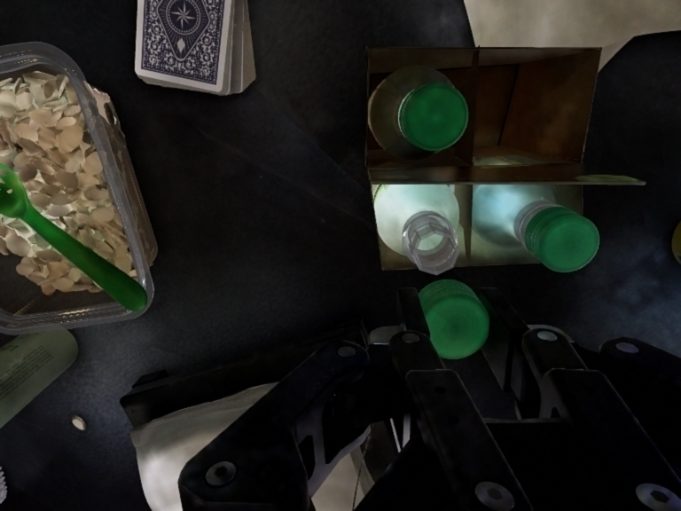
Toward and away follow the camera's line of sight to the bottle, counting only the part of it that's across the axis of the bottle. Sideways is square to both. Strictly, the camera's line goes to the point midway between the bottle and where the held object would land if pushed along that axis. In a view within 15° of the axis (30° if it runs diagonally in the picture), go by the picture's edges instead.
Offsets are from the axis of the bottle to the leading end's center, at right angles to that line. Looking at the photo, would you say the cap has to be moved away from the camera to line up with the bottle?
No

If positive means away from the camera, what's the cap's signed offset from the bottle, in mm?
+13 mm

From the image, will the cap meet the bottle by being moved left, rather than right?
No

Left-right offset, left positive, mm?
6 mm

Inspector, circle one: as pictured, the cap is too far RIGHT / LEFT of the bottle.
Left

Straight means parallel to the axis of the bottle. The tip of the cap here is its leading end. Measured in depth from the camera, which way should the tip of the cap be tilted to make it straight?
Toward the camera

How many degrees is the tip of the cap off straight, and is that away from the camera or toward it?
3°, away from the camera

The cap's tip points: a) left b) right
a

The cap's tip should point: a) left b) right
b
